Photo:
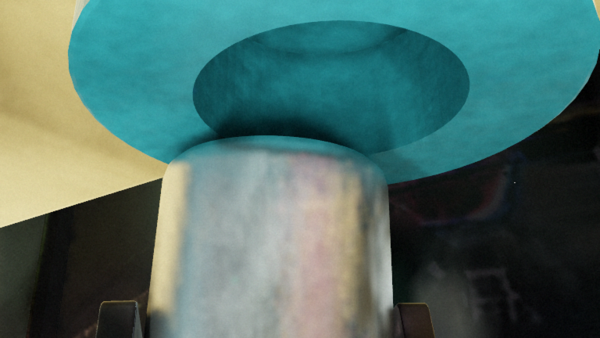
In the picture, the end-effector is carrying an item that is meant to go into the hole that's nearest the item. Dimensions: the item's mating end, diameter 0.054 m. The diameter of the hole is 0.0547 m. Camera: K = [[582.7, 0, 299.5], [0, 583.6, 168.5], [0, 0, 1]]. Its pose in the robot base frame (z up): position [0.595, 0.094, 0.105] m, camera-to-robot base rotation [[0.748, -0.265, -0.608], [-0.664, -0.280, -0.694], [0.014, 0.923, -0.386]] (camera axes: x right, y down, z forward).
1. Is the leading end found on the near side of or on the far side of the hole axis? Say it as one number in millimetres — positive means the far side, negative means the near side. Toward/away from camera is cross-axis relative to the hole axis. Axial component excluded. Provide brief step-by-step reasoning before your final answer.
Leading end at x=276, y=167, hole at x=329, y=104
Gap along the axis ≈ 2.5 mm
Pushed straight in, it lands at x=276, y=158
Its miss has a component of 52.5 px to the far side
Scale that way ≈ 1.98 px/mm
Offset = 52.5 / 1.98 = 26.5 mm
So: +26.5
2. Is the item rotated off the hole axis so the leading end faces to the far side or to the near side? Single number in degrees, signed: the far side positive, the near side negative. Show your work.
If it were straight, the item would be seen about 67° from end-on
It's seen about 72° from end-on
Its back end leans 72 - 67 = 5° to the far side, so its leading end points to the near side
So: -5
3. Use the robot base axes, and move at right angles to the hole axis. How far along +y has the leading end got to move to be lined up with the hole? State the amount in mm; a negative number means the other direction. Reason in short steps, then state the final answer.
Move right ≈ 11.9 mm, along [0.75, -0.66, 0.00]
Move to the far side ≈ -26.6 mm, along [-0.66, -0.75, 0.00]
y: 11.9 × -0.66 + -26.6 × -0.75 = 12.1 mm
So: +12.1
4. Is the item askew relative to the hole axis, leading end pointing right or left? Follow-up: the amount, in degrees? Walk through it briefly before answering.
Leading end at x=276, y=167
30 mm back along its center line: x=272, y=293
If it were straight, that would be at x=276, y=292
The difference has a component of 5.0 px left
At about 4.45 px/mm, that's 5.0 / 4.45 = 1.1 mm
Its back end leans asin(1.1 / 30) = 2° that way, so its leading end points right
So: 2° right
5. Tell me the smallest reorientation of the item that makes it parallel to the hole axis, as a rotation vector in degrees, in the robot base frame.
[-2, 5, 0]
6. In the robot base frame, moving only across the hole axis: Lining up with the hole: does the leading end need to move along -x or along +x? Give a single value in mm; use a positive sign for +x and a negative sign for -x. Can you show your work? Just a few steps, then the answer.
Move right ≈ 11.9 mm, along [0.75, -0.66, 0.00]
Move to the far side ≈ -26.6 mm, along [-0.66, -0.75, 0.00]
x: 11.9 × 0.75 + -26.6 × -0.66 = 26.5 mm
So: +26.5
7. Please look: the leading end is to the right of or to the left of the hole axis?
Left
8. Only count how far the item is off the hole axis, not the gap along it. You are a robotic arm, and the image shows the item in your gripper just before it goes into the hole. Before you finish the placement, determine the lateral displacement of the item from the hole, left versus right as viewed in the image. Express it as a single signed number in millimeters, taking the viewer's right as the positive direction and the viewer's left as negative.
-11.9 mm
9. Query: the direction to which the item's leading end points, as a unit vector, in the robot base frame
[0.08, 0.04, -1.00]
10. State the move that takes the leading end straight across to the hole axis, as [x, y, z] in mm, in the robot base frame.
[26.4, 12.2, 0.0]
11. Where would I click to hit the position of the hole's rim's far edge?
x=325, y=158
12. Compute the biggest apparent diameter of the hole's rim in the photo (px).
276
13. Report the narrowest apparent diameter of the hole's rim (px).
137
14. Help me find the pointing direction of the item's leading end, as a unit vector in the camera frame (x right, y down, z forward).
[0.02, -0.95, 0.31]
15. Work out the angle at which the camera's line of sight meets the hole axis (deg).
61
